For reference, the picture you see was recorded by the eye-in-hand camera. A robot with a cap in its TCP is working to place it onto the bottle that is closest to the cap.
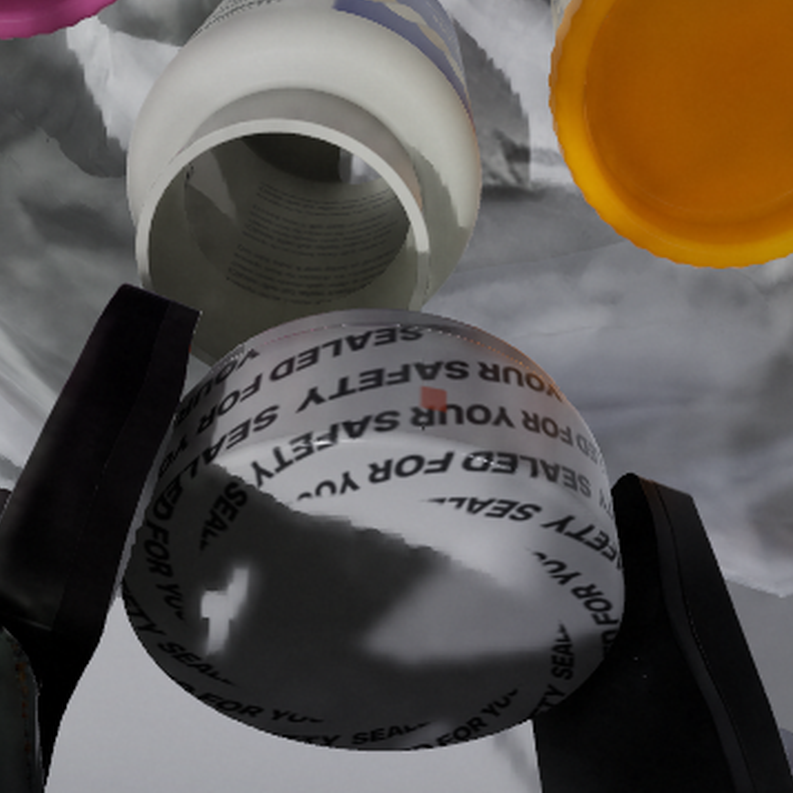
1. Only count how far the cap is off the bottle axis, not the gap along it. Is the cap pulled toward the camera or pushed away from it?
pushed

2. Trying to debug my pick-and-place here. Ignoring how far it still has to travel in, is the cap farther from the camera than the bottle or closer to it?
Farther

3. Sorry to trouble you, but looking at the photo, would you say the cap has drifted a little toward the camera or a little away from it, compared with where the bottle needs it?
away

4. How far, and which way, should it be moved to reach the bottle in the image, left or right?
12.5 mm left

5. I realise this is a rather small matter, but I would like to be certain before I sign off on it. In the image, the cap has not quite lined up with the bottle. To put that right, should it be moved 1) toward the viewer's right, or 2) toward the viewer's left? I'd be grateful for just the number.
2

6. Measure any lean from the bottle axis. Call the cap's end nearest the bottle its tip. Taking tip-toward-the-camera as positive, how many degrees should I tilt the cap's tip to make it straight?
-5 degrees

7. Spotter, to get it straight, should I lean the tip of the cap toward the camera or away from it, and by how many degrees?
Away from the camera, 5°

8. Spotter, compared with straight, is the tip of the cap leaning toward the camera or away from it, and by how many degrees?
Toward the camera, 5°
